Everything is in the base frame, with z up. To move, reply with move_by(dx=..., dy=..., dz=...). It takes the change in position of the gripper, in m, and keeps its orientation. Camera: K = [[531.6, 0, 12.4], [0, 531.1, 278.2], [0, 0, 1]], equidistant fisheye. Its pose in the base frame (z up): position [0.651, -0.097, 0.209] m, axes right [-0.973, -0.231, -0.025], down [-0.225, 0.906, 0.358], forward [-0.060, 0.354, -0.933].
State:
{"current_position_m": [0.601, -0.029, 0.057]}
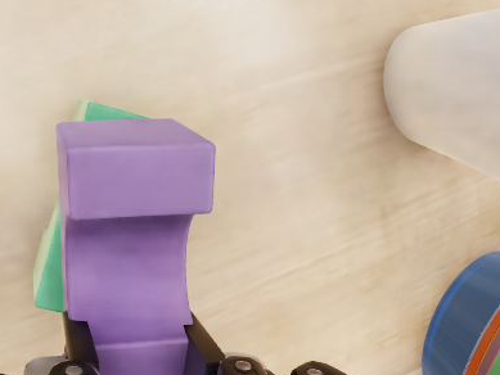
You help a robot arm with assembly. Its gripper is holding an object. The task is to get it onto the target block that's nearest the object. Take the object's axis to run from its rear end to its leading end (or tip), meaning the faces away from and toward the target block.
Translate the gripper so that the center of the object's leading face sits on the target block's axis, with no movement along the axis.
move_by(dx=0.001, dy=-0.002, dz=0.000)
